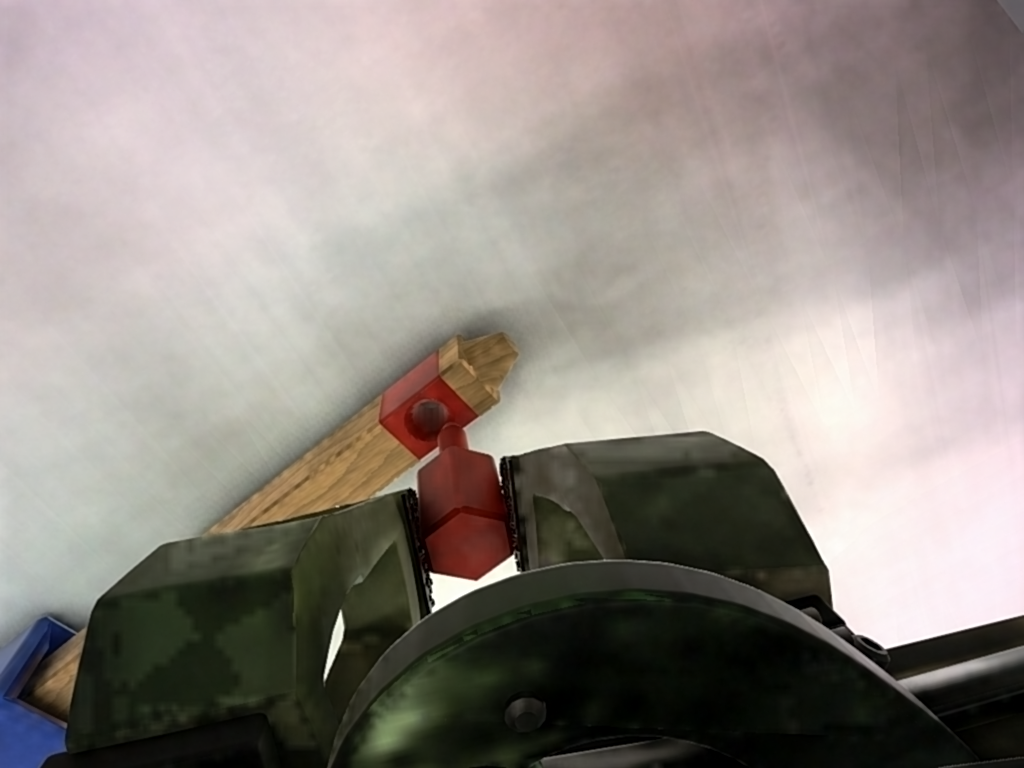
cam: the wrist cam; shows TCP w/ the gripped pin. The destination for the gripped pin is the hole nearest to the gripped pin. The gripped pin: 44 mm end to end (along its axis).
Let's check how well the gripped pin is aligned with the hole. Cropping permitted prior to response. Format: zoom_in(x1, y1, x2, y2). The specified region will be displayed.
zoom_in(350, 360, 500, 510)
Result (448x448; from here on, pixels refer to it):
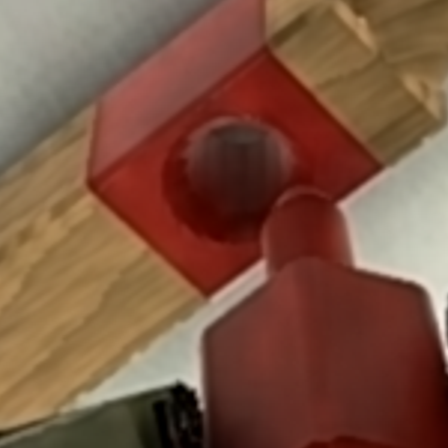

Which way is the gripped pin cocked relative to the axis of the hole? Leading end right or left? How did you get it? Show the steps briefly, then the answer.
Leading end at (300, 199)
30 mm back along its center line: (334, 424)
If it were straight, that would be at (307, 424)
The difference has a component of 27.0 px right
At about 14.47 px/mm, that's 27.0 / 14.47 = 1.9 mm
Its tail end leans asin(1.9 / 30) = 4° that way, so its leading end points left
Final answer: left

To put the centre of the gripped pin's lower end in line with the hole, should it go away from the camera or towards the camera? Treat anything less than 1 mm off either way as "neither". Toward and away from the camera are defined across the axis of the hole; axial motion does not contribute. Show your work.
Leading end at (300, 199), hole at (238, 179)
Gap along the axis ≈ 3.3 mm
Pushed straight in, it lands at (300, 179)
Its miss has a component of 0.3 px away from the camera
Scale that way ≈ 10.29 px/mm
Offset = 0.3 / 10.29 = 0.0 mm
Final answer: neither

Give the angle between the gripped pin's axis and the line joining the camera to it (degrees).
32°

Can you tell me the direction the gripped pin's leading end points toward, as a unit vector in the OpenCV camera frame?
[-0.16, -0.46, 0.87]
